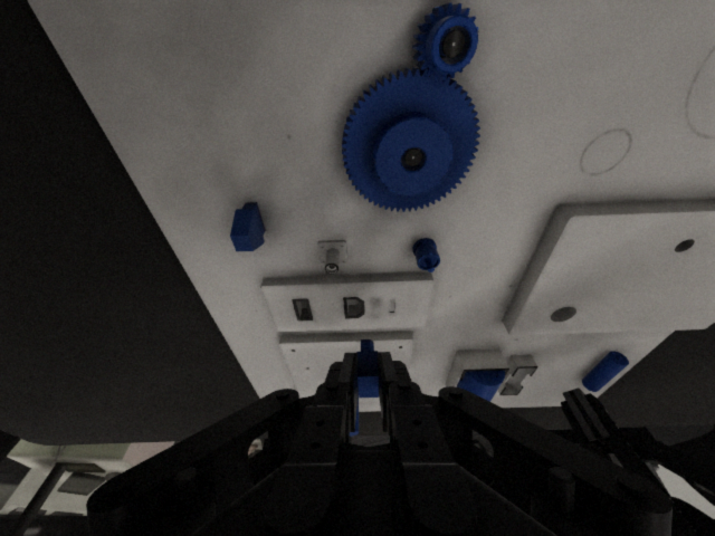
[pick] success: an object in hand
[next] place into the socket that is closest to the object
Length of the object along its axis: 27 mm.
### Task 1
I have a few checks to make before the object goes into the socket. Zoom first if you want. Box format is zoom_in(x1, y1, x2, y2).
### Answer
zoom_in(300, 280, 430, 410)
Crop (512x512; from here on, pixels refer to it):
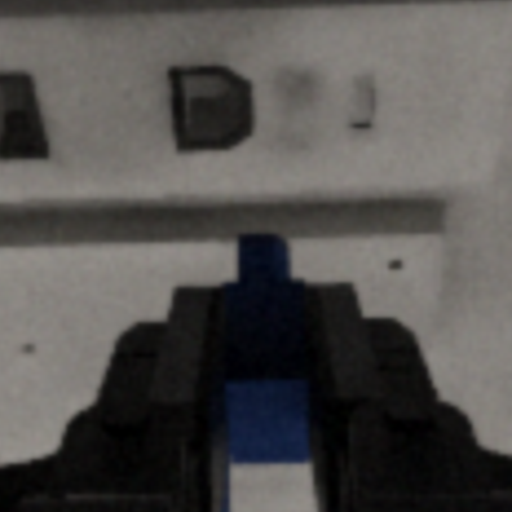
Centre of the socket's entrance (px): (212, 110)
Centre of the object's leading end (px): (265, 267)
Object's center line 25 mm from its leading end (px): (269, 413)
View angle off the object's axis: 52.4°
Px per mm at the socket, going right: 5.5
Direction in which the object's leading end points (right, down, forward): [0.01, -0.59, 0.81]
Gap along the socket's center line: 33 mm
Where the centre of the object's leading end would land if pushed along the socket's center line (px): (258, 108)
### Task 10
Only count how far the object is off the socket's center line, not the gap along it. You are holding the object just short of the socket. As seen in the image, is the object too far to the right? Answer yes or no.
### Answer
Yes
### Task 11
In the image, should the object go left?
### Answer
Yes
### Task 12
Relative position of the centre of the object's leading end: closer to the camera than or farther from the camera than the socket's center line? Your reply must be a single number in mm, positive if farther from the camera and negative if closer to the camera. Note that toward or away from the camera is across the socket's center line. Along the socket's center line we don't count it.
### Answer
0
